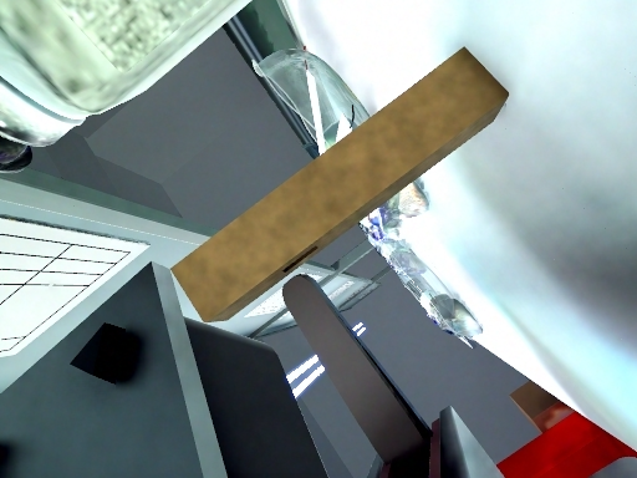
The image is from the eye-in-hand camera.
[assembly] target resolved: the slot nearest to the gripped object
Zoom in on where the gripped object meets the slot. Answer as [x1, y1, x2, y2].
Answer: [210, 190, 420, 400]
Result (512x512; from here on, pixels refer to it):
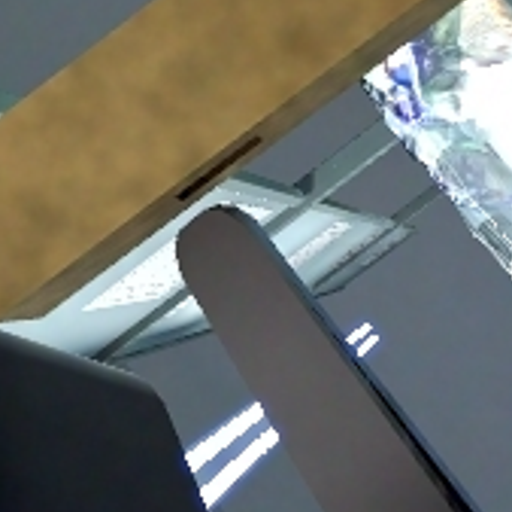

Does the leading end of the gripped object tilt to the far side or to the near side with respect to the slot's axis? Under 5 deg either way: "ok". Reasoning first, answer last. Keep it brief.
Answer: If it were straight, the gripped object would be seen about 80° from end-on
It's seen about 79° from end-on
Its rear end leans 80 - 79 = 1° to the near side, so its leading end points to the far side
So: ok

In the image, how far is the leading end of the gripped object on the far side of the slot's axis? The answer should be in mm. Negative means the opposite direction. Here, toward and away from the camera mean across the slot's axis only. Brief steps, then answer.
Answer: Leading end at [198, 217], slot at [219, 168]
Gap along the axis ≈ 3.7 mm
Pushed straight in, it lands at [179, 190]
Its miss has a component of 5.4 px to the near side
Scale that way ≈ 1.86 px/mm
Offset = 5.4 / 1.86 = 2.9 mm
So: -2.9

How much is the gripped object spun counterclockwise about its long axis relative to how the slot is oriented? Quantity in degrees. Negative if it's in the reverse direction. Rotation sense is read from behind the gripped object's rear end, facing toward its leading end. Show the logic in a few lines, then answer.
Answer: Across its leading end, its midline runs from [174, 238] to [222, 196]
Matched to the slot, that would run from [169, 239] to [226, 196]
So it's rolled about 20° counterclockwise
So: +20
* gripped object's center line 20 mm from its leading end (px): [306, 373]
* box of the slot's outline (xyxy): [172, 134, 263, 201]
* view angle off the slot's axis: 78 deg
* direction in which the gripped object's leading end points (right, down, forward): [-0.58, -0.78, 0.23]
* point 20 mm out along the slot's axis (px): [324, 316]
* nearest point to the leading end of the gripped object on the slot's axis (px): [237, 194]
